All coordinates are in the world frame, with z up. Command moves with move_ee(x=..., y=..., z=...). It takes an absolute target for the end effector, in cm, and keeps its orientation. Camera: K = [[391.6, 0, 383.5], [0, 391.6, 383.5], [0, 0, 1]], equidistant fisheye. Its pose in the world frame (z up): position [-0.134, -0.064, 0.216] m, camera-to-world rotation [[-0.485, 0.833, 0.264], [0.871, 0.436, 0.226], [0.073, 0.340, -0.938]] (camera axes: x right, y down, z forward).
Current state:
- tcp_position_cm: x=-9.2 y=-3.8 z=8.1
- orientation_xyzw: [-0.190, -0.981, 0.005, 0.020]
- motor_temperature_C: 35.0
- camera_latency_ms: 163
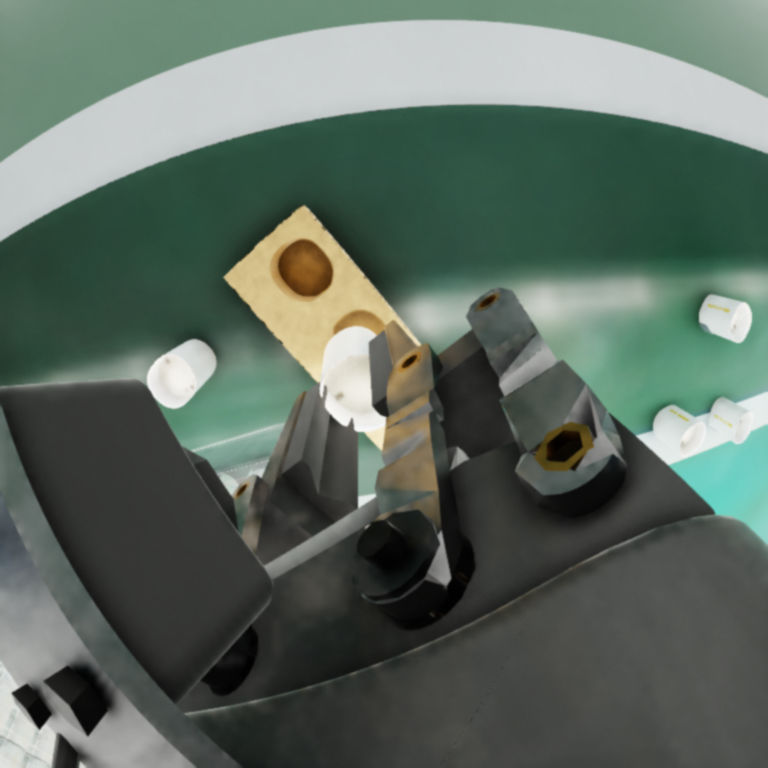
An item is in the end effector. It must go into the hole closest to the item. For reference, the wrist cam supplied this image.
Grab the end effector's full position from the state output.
x=-9.2 y=-3.8 z=8.1
